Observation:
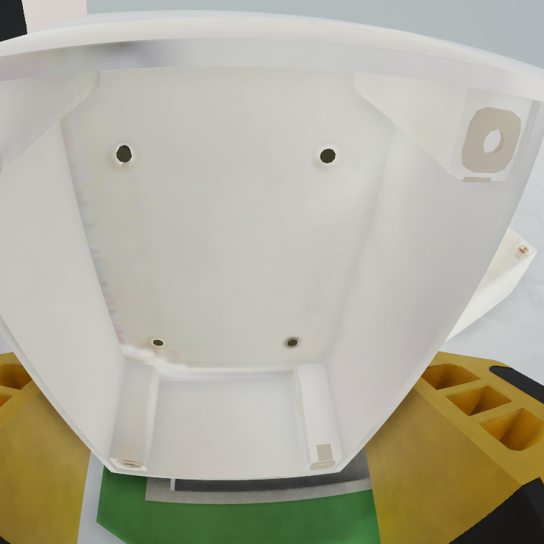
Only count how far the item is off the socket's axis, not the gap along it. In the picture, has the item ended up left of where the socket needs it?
Yes
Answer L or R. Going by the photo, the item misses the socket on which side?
L
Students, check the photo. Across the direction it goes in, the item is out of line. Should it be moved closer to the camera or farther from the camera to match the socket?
Farther
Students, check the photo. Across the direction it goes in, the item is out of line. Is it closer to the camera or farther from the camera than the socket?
Closer
